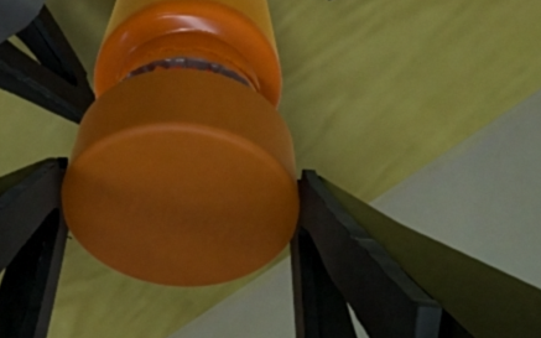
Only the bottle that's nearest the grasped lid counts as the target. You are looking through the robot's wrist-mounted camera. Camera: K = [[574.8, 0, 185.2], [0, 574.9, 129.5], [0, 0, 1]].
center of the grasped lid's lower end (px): (184, 158)
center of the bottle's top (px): (184, 131)
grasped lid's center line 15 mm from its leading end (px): (179, 206)
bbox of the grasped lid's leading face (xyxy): [76, 68, 293, 229]
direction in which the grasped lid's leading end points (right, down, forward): [0.06, -0.64, 0.77]
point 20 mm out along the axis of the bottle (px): (180, 184)

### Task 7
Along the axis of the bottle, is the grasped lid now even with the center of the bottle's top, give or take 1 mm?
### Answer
no
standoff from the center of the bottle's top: 10.5 mm
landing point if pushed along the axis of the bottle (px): (185, 132)
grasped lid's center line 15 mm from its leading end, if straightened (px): (181, 202)

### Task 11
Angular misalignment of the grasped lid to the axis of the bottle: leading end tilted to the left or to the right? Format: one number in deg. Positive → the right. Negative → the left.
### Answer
+1

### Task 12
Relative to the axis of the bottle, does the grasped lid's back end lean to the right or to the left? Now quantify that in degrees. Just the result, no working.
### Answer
left, 1 degree

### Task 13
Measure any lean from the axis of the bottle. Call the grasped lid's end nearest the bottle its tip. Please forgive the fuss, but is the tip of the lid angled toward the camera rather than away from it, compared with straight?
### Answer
Yes

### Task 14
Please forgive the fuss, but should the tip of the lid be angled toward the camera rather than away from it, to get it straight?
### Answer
No
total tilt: 5 degrees
